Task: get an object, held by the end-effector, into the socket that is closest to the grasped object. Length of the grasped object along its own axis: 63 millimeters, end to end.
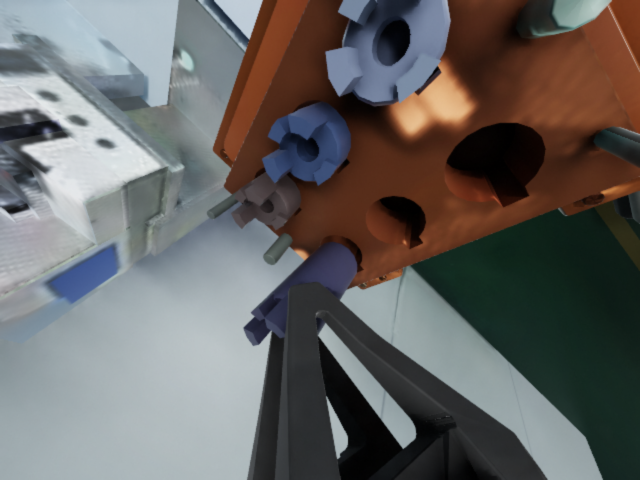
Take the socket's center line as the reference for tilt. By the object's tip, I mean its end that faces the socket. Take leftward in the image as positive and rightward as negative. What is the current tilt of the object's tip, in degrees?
-9°

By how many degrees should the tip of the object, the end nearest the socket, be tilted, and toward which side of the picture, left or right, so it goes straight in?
9° to the left

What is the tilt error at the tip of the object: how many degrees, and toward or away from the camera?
7° away from the camera

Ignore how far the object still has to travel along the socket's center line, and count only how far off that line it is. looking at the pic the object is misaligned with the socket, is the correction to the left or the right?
to the right

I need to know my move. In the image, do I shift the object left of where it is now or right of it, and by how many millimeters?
Right of it, 2.1 mm

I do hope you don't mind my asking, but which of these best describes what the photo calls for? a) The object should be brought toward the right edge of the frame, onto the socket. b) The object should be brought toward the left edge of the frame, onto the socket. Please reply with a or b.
a
